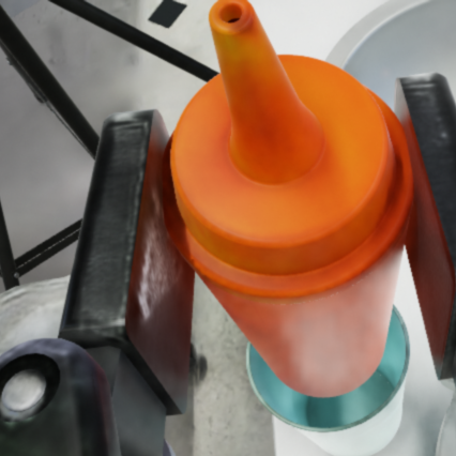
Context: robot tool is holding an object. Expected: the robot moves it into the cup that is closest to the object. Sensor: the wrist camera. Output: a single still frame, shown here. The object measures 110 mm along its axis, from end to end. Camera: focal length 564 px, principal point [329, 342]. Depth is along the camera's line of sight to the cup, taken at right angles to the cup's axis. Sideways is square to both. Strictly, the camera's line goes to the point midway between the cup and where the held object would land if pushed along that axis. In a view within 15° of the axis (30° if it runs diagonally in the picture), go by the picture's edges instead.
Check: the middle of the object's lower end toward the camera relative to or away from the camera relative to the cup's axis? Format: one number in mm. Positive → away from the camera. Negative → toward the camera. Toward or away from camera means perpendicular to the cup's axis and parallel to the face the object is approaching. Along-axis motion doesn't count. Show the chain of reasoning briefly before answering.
Bottom at [324, 337], cup at [326, 349]
Gap along the axis ≈ 4.3 mm
Pushed straight in, it lands at [326, 343]
Its miss has a component of 5.9 px away from the camera
Scale that way ≈ 3.24 px/mm
Offset = 5.9 / 3.24 = 1.8 mm
=> 1.8

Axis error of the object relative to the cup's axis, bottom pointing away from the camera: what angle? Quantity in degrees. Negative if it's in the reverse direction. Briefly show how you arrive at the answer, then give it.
If it were straight, the object would be seen about 24° from end-on
It's seen about 16° from end-on
Its back end leans 24 - 16 = 8° toward the camera, so its bottom points away from the camera
=> 8

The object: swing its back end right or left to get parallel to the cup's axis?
left

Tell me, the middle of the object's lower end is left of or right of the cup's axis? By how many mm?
right, 0.9 mm

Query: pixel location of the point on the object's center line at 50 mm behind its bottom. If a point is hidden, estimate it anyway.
[308, 270]

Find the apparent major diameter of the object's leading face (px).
122 px

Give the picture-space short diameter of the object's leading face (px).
117 px

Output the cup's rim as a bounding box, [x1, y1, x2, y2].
[250, 279, 406, 427]

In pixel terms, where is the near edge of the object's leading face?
[348, 393]

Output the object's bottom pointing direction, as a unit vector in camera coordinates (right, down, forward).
[0.05, 0.25, 0.97]

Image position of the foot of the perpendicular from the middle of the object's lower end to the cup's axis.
[323, 344]
